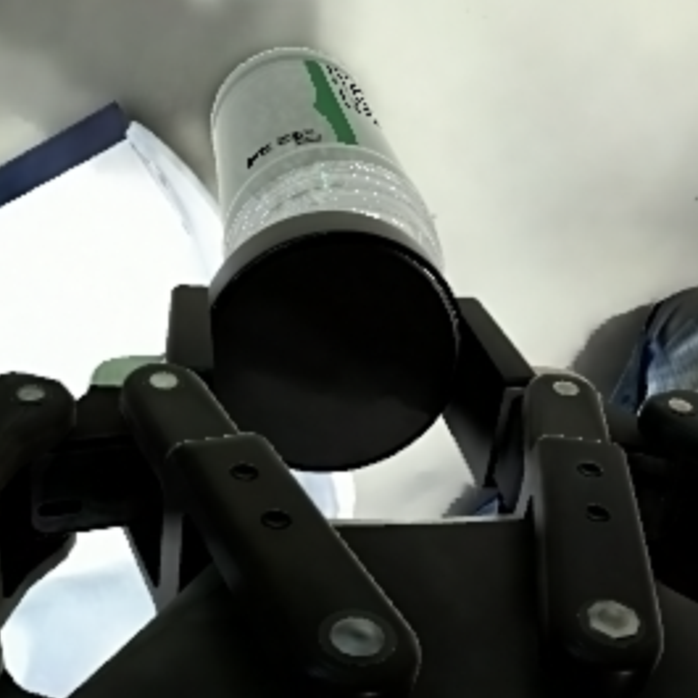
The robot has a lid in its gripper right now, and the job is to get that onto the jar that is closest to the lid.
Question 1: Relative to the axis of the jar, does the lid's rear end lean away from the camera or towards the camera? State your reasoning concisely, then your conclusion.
If it were straight, the lid would be seen about 37° from end-on
It's seen about 26° from end-on
Its rear end leans 37 - 26 = 11° towards the camera, so its leading end points away from the camera
=> Towards
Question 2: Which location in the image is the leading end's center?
(326, 332)
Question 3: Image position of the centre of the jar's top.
(344, 301)
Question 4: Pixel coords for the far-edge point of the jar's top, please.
(364, 379)
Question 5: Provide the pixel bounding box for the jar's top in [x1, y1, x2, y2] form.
[240, 207, 445, 383]
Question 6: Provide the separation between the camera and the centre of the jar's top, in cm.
17.7 cm
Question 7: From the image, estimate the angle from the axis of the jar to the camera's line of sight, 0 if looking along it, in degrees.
35
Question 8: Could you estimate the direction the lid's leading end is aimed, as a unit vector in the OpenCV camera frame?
[0.02, -0.29, 0.96]
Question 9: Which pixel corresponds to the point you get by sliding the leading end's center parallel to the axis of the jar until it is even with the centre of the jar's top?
(320, 306)
